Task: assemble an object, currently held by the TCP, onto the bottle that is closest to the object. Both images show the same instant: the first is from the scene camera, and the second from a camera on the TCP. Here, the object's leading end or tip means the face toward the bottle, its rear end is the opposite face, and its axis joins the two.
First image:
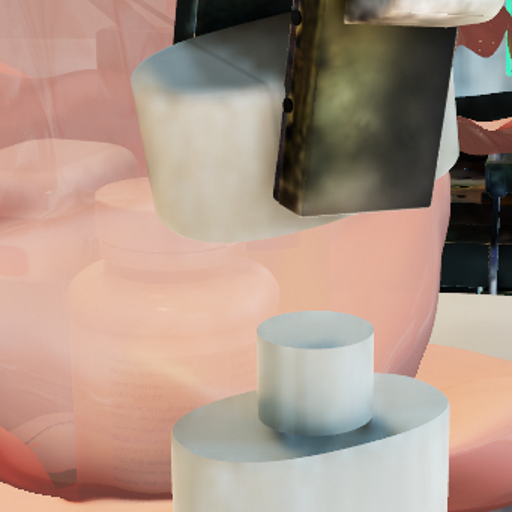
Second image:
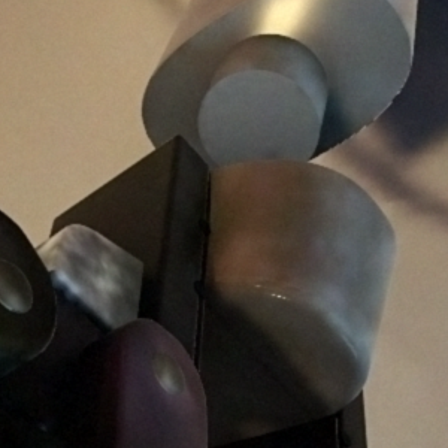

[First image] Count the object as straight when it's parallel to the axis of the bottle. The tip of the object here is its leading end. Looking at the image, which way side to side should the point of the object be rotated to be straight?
Left

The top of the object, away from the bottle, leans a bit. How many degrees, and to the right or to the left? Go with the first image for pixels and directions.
6.8° to the left

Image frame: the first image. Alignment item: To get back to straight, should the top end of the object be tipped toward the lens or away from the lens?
The top end should be tipped 11.9° away from the lens.

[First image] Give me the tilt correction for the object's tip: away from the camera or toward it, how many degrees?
Toward the camera, 11.9°

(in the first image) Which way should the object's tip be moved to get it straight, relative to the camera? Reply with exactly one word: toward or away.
toward

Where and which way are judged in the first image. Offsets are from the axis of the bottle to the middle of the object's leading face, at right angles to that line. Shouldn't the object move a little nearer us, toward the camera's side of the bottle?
No

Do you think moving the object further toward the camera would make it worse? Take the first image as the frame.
Yes

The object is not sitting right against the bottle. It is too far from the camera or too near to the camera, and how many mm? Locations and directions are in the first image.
Too near to the camera, by 7 mm.
